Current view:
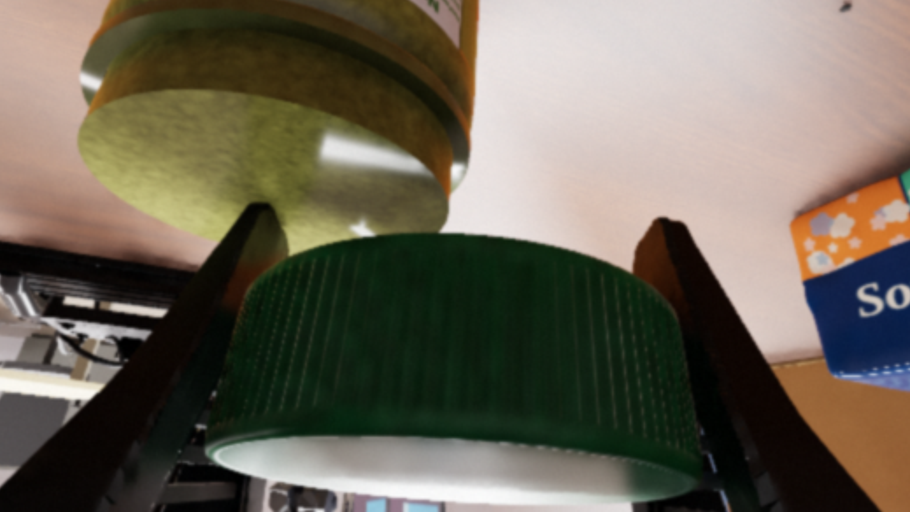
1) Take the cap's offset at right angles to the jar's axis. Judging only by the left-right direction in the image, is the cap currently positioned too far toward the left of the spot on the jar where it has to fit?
No
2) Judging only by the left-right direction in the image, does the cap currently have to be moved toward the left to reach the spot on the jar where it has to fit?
Yes
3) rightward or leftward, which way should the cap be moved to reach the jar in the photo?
leftward
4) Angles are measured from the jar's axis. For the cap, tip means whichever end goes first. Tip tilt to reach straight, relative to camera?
8° toward the camera.
